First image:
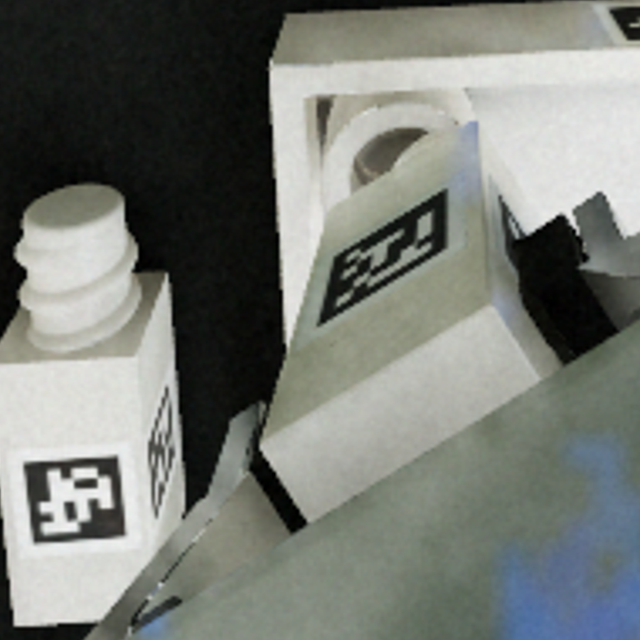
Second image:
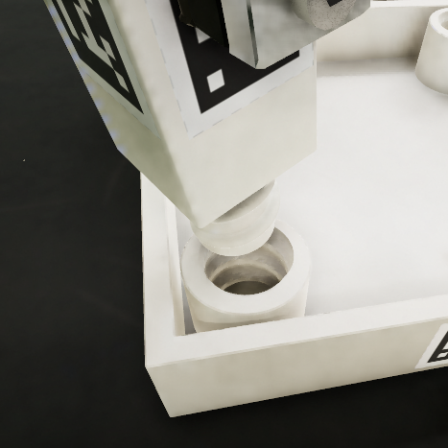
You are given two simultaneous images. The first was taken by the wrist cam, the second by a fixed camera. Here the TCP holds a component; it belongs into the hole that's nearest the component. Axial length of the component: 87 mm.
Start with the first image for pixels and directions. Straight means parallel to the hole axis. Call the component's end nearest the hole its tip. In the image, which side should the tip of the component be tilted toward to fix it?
Left

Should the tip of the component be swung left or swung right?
It should be swung left.

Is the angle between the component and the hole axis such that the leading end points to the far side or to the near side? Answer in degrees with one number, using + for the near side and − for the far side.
-7

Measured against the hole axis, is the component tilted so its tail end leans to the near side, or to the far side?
Near side

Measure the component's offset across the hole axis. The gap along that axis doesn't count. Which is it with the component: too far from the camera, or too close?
Too close to the camera, 1.3 mm.

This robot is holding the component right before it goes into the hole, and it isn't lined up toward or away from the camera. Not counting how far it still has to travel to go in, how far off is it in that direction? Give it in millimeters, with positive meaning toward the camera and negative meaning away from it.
+1.3 mm
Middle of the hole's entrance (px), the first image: [408, 181]
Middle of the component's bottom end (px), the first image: [448, 178]
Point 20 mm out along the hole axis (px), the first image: [410, 237]
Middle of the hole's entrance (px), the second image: [247, 255]
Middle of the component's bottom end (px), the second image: [236, 226]
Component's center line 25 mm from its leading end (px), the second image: [217, 151]
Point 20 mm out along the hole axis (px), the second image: [244, 196]
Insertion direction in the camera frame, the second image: [-0.07, 0.59, 0.80]
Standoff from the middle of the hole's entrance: 2.7 mm
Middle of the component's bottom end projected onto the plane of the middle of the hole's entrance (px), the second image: [236, 232]
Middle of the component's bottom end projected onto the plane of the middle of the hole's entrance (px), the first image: [447, 171]
